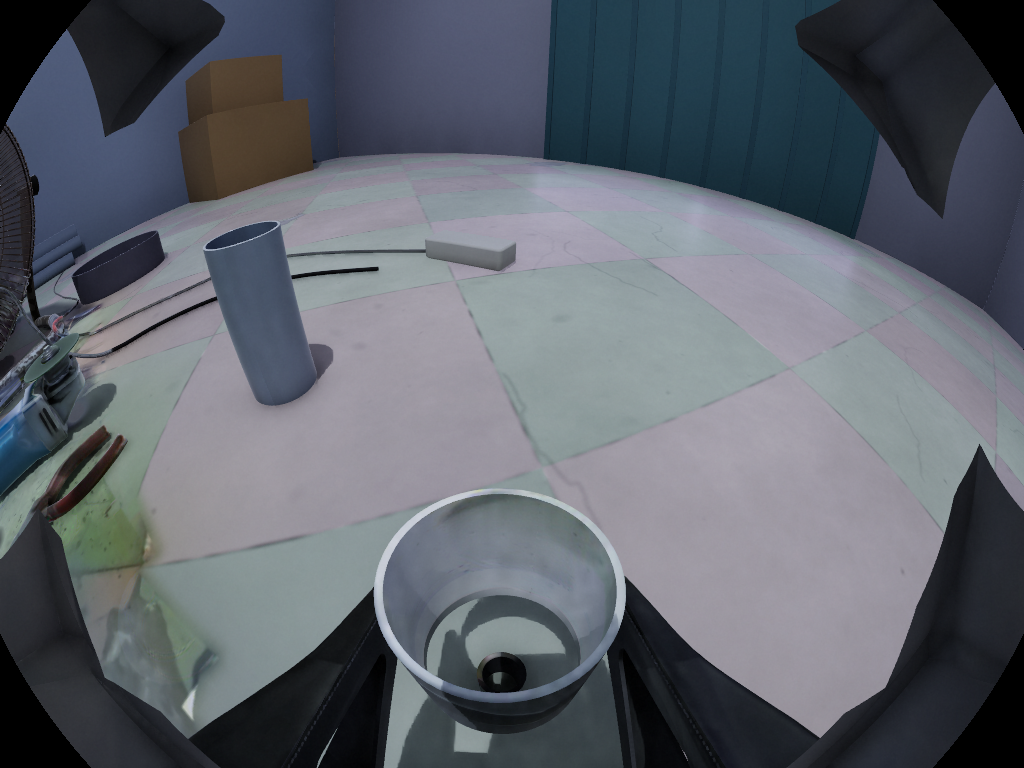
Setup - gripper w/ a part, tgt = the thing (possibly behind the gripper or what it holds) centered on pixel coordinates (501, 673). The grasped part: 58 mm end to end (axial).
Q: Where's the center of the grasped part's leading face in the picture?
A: [502, 658]
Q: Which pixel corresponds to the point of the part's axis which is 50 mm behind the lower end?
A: [499, 596]
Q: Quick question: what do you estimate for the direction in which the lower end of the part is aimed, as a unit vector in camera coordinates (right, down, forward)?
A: [-0.01, 0.84, 0.54]
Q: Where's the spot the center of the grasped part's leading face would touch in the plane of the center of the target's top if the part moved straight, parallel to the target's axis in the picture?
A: [501, 666]
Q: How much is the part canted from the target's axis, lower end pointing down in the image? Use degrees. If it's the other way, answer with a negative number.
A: 5.3
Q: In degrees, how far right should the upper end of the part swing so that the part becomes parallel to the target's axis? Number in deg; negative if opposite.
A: 1.4
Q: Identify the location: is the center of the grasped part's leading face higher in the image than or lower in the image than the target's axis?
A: higher
